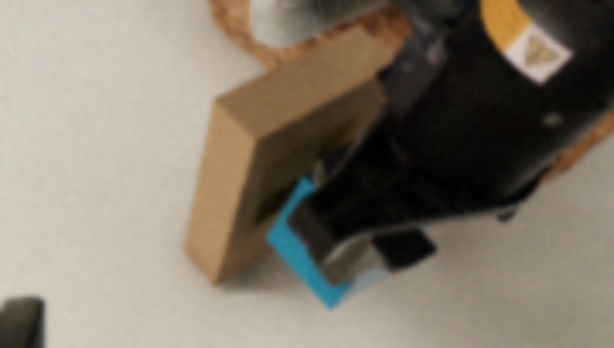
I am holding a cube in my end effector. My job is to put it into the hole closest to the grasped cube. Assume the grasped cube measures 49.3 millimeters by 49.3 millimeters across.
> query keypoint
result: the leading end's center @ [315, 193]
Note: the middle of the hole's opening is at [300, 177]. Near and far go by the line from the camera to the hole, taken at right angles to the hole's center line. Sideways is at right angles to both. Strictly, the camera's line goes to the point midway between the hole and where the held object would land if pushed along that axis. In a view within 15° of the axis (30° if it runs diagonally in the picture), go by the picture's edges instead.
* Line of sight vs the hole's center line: 70 deg

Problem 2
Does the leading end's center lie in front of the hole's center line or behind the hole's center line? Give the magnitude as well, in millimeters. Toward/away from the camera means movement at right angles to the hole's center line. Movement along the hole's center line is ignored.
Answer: Can't tell exactly from this view: somewhere between 15.0 mm in front and 7.0 mm behind. I'd look again from closer, or from another side.
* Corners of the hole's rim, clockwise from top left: [272, 168], [351, 123], [324, 184], [253, 227]
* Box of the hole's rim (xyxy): [253, 123, 351, 227]
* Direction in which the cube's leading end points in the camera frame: [-0.56, -0.70, 0.45]
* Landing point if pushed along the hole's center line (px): [297, 175]
